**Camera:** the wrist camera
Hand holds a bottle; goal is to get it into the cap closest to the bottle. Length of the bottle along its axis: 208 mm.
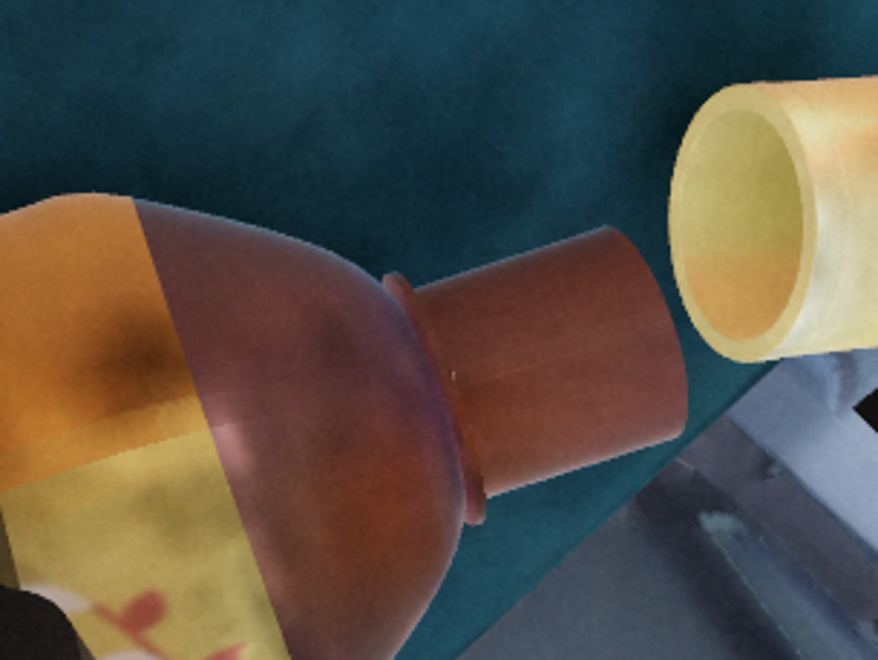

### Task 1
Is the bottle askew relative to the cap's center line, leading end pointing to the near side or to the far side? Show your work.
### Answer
If it were straight, the bottle would be seen about 64° from end-on
It's seen about 73° from end-on
Its rear end leans 73 - 64 = 9° to the far side, so its leading end points to the near side
=> near side

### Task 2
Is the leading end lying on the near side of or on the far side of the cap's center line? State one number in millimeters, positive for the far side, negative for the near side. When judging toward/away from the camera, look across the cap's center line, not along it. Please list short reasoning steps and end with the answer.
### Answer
Leading end at [638, 332], cap at [736, 225]
Gap along the axis ≈ 13.0 mm
Pushed straight in, it lands at [747, 321]
Its miss has a component of 5.7 px to the near side
Scale that way ≈ 4.73 px/mm
Offset = 5.7 / 4.73 = 1.2 mm
=> -1.2

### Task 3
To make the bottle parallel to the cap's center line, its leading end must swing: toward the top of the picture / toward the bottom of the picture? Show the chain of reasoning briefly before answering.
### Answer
Leading end at [638, 332]
50 mm back along its center line: [215, 473]
If it were straight, that would be at [200, 375]
The difference has a component of 103.8 px toward the bottom of the picture
At about 8.97 px/mm, that's 103.8 / 8.97 = 11.6 mm
Its rear end leans asin(11.6 / 50) = 13° that way, so its leading end points toward the top of the picture
=> down
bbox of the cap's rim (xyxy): [679, 107, 802, 339]
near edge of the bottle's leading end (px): [678, 336]
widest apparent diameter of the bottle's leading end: 223 px
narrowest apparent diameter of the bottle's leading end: 68 px
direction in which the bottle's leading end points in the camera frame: [0.95, -0.32, -0.05]
